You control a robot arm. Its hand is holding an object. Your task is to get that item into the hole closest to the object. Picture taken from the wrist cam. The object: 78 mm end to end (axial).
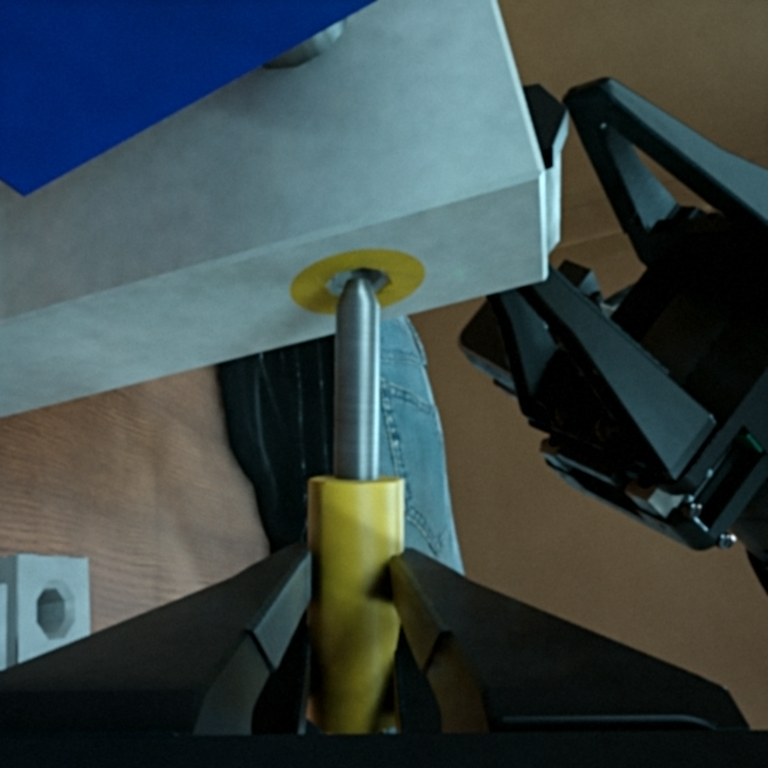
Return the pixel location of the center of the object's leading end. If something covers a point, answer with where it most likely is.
[357, 279]
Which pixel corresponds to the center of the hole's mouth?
[357, 284]
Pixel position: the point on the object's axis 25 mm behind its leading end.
[356, 416]
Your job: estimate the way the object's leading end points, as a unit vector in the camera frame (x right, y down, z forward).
[0.00, -1.00, 0.05]
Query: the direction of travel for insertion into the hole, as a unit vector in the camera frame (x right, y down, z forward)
[-0.17, -0.94, 0.31]
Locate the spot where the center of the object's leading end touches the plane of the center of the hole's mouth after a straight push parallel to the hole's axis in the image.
[356, 273]
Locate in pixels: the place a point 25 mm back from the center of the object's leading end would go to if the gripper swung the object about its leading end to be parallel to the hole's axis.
[380, 409]
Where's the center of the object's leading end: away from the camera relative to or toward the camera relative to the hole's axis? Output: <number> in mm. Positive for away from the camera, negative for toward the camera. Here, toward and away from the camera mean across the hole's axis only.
-4.6
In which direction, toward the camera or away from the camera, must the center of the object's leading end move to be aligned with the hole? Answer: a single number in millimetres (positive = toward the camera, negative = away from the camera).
-4.6
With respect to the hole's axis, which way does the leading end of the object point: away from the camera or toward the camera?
Toward
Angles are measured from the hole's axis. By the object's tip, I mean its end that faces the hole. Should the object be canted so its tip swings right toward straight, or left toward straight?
Left
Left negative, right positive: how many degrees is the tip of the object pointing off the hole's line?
10.1°
